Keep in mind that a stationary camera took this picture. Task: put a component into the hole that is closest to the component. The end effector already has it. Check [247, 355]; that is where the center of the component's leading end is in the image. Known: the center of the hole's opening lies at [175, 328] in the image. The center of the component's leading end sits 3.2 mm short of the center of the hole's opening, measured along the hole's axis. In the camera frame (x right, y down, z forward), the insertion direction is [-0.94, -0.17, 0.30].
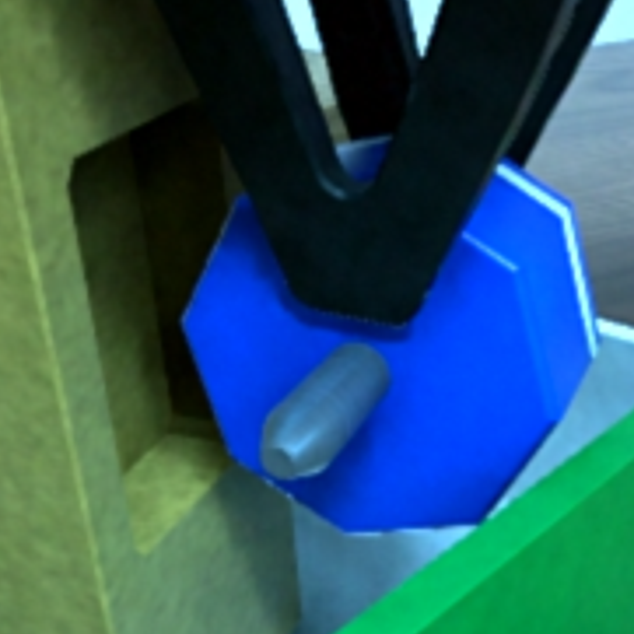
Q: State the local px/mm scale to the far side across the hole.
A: 4.2
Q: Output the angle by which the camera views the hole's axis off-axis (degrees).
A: 60.0 deg
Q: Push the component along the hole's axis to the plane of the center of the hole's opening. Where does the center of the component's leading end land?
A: [225, 352]
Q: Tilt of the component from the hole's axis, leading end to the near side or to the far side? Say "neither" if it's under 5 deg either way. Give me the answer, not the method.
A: Far side
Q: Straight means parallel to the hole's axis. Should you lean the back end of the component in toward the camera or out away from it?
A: away
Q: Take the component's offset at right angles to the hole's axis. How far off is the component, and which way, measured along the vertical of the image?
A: 2.1 mm toward the bottom
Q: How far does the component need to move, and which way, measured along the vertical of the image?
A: 2.1 mm toward the top
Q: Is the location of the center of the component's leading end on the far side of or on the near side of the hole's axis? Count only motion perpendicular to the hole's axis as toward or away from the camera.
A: Far side
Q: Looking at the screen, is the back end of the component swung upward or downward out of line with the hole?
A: upward
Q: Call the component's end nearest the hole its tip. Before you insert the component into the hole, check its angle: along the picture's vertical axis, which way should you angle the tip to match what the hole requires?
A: Up
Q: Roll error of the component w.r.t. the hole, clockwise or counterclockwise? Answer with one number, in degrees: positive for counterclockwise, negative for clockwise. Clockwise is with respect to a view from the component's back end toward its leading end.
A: -2.3
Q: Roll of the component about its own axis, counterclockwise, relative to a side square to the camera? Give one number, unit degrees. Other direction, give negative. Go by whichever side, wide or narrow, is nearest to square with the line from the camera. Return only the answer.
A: 18.0
